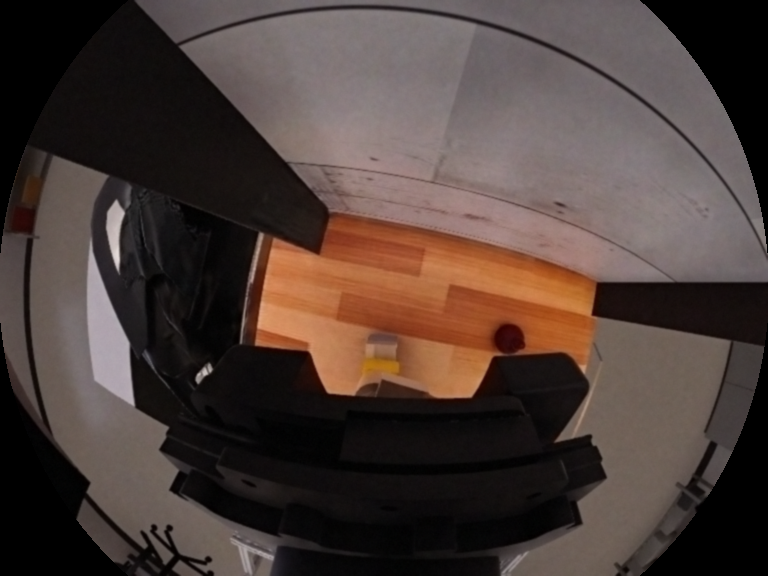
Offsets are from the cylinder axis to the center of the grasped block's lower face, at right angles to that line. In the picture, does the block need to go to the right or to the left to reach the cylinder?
It needs to go to the left.
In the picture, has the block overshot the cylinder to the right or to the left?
It has overshot to the right.
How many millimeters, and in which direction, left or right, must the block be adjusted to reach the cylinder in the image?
14 mm, left
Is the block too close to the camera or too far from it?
Too close
